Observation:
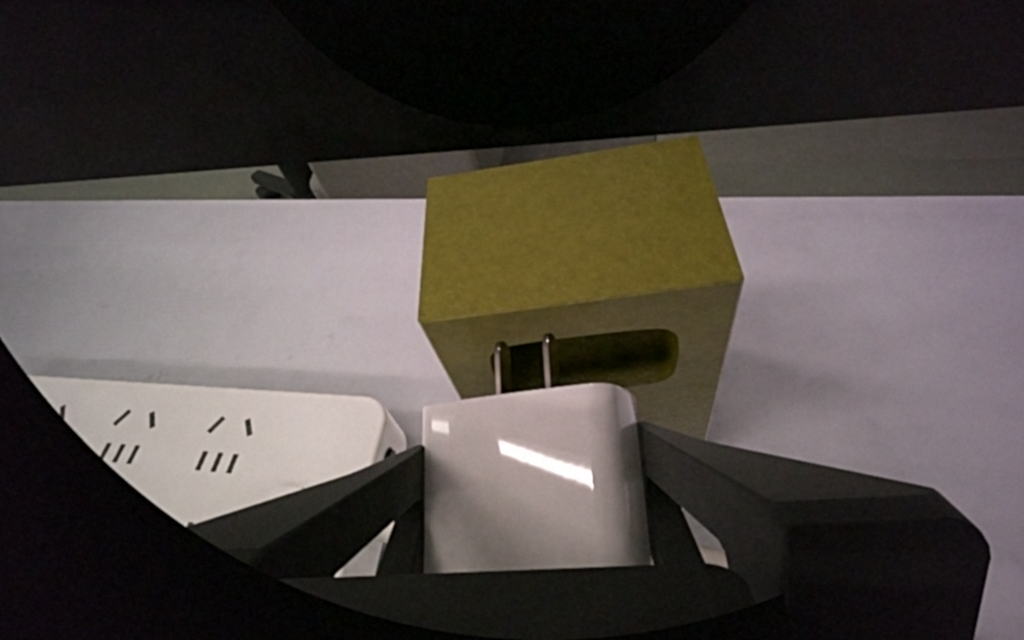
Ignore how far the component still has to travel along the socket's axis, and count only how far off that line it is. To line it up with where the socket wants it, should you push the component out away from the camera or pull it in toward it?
Push out
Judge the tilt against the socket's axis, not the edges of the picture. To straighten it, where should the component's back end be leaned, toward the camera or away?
It should be leaned toward the camera.
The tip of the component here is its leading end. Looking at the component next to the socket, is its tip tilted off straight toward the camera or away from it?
Its tip is tilted off toward the camera.
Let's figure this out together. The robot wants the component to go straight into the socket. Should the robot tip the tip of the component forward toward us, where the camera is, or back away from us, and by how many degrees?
Back away from us, 17 degrees.
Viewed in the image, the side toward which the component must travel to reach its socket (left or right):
Right
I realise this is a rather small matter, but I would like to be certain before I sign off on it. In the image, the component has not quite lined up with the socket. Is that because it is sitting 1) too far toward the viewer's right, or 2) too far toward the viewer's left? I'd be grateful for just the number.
2
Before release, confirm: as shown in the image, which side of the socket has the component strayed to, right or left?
Left
